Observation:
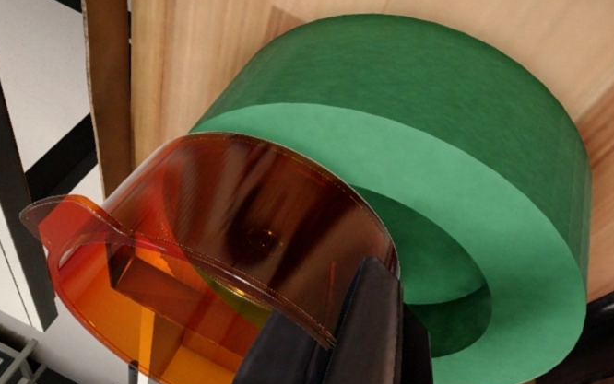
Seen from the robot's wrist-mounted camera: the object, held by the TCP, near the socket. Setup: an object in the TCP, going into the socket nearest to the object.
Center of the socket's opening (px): (347,281)
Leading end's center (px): (268,236)
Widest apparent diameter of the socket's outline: 284 px
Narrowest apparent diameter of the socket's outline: 154 px
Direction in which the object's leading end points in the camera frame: [0.36, -0.69, 0.63]
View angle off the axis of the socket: 58°
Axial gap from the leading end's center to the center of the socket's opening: 2.2 mm
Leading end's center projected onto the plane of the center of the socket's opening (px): (271,230)

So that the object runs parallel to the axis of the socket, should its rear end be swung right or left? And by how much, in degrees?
Left, 1°

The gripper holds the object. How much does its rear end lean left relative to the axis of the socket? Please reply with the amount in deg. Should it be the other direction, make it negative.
-1

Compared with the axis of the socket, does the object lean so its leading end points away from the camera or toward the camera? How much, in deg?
0°

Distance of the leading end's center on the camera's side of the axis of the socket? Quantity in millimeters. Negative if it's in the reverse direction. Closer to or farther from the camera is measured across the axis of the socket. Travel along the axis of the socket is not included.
6.2

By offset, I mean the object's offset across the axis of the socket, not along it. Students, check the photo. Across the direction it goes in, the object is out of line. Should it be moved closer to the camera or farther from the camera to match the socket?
Farther
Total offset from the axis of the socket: 27.4 mm
